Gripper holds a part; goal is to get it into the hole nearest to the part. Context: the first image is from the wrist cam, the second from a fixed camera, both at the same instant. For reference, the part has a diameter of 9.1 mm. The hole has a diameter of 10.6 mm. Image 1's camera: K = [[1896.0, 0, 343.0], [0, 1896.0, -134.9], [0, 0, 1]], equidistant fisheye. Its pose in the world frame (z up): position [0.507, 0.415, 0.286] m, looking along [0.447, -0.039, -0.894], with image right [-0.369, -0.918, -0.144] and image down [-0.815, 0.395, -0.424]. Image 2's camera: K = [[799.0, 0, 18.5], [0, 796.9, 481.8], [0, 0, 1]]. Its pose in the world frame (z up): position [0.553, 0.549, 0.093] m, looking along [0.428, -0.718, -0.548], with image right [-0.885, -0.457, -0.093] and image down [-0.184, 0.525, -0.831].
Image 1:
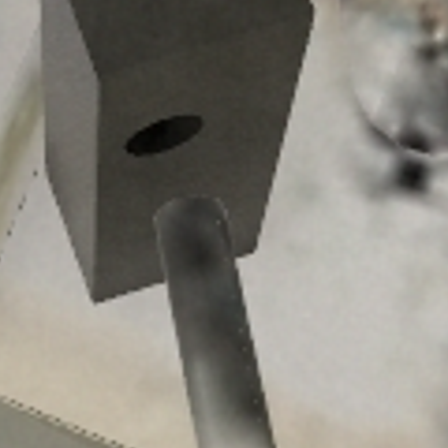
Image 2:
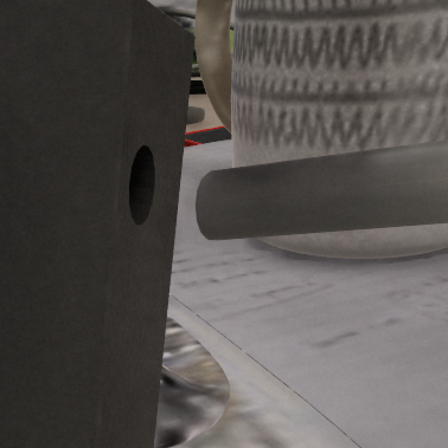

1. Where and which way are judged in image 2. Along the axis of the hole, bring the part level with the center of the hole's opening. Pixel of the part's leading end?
[140, 204]
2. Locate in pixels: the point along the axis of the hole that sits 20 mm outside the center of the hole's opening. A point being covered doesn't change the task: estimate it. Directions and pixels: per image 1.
[219, 278]
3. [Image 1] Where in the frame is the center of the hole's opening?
[164, 135]
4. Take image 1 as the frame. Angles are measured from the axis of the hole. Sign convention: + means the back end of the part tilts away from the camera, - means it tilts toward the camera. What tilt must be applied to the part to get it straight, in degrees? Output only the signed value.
+8.7
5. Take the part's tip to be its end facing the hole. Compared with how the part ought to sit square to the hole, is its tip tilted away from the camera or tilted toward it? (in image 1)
Away from the camera
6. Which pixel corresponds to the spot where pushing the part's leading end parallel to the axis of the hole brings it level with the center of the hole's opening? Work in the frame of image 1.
[163, 143]
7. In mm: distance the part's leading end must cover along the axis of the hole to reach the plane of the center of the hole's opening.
9.5 mm
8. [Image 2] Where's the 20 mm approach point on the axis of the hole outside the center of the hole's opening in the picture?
[290, 189]
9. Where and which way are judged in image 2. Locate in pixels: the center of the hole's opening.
[142, 185]
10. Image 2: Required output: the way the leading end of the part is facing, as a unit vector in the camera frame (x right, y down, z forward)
[-0.79, -0.11, 0.61]
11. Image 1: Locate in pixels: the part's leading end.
[188, 209]
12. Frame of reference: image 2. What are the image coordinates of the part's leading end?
[207, 206]
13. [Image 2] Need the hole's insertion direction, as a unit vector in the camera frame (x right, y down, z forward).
[-0.88, -0.18, 0.43]
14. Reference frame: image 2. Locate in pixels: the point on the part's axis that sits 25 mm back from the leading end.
[407, 186]
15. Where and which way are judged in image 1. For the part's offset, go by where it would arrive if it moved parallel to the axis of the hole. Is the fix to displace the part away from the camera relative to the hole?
No
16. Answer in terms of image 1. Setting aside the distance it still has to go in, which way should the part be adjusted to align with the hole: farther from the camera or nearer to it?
Nearer
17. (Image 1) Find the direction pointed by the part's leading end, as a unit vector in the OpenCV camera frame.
[-0.21, -0.78, 0.59]
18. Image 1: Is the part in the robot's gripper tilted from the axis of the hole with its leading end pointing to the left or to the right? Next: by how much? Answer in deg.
right, 8.9°
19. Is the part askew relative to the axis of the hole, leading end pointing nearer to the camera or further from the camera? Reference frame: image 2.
further
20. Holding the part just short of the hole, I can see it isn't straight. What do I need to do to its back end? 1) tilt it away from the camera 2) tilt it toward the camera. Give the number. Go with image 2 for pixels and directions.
1
